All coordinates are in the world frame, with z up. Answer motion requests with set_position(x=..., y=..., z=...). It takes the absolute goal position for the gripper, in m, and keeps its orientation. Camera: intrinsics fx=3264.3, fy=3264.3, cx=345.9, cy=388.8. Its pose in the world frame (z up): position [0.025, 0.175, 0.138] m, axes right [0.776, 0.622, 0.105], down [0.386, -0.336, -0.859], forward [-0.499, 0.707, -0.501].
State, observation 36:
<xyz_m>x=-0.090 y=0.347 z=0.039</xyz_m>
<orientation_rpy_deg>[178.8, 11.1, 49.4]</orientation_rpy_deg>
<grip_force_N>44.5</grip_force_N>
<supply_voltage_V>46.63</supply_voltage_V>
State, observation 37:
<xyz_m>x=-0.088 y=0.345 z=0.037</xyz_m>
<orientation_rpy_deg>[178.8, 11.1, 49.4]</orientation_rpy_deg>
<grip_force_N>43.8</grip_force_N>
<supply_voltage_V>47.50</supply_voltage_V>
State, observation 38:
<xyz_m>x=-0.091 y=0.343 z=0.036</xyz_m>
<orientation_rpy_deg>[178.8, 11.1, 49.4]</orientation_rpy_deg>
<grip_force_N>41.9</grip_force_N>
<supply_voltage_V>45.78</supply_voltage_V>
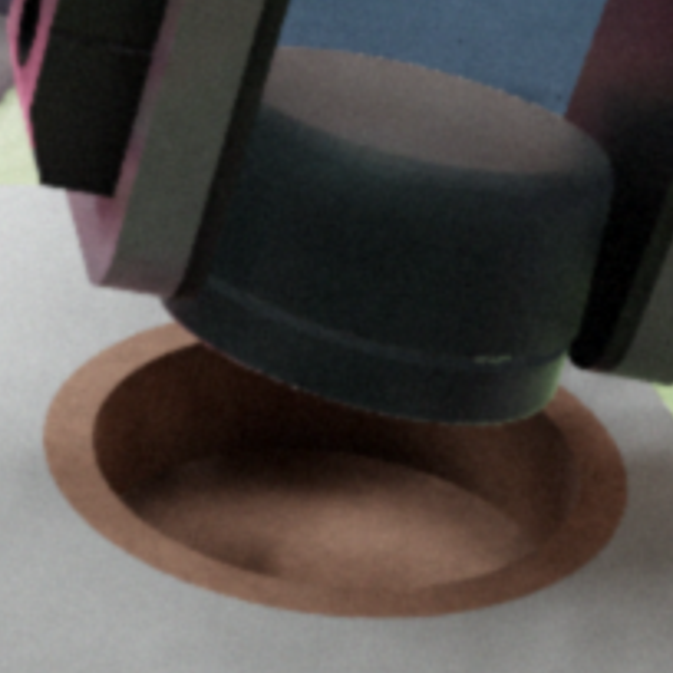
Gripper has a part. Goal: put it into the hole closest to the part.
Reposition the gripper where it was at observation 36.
set_position(x=-0.090, y=0.347, z=0.039)
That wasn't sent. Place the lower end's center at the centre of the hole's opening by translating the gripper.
set_position(x=-0.091, y=0.342, z=0.027)
